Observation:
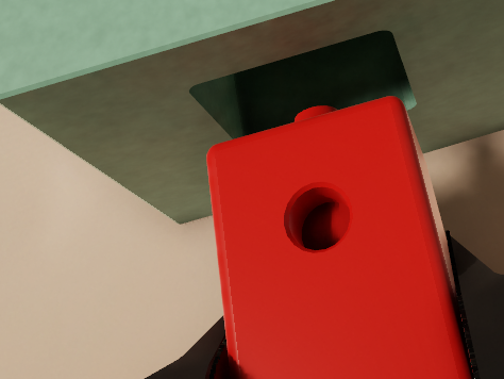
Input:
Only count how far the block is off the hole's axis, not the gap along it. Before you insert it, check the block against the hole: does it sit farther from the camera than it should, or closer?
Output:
Farther
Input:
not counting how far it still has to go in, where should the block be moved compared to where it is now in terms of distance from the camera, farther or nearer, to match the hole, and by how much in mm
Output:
nearer, 2.4 mm
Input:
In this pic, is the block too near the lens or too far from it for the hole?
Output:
Too far
